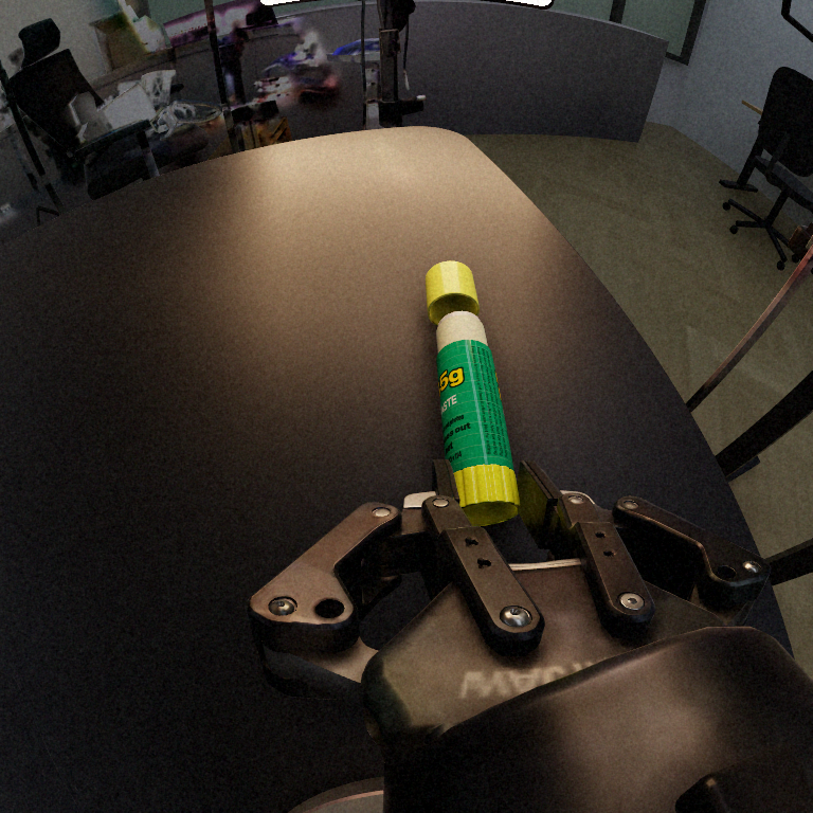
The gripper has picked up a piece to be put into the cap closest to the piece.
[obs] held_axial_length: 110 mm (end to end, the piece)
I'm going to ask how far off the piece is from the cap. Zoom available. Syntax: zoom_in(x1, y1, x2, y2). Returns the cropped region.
zoom_in(340, 240, 570, 470)
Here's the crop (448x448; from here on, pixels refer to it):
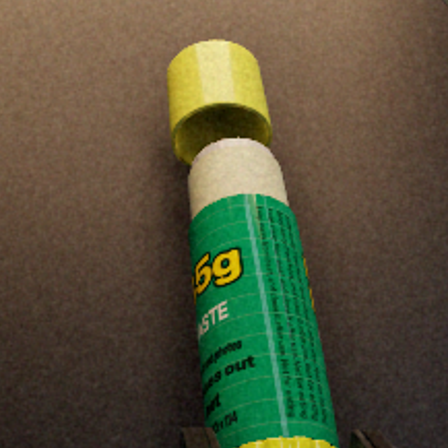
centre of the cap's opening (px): (221, 140)
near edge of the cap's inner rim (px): (217, 106)
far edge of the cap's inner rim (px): (226, 171)
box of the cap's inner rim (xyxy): [175, 106, 268, 171]
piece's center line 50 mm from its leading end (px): (254, 307)
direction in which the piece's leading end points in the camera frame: [-0.03, -0.82, 0.58]
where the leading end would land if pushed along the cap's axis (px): (229, 144)
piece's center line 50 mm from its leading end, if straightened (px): (251, 314)

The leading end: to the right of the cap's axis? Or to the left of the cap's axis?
right

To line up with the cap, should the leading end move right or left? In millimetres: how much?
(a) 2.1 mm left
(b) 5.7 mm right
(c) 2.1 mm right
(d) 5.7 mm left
a

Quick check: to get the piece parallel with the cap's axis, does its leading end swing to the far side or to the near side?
near side

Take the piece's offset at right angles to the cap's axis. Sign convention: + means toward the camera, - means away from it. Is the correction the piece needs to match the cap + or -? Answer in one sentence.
The correction is +.

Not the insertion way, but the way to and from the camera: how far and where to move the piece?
2.2 mm closer to the camera

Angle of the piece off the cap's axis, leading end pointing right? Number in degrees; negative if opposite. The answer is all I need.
-1

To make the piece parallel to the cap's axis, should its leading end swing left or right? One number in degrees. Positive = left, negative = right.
-1
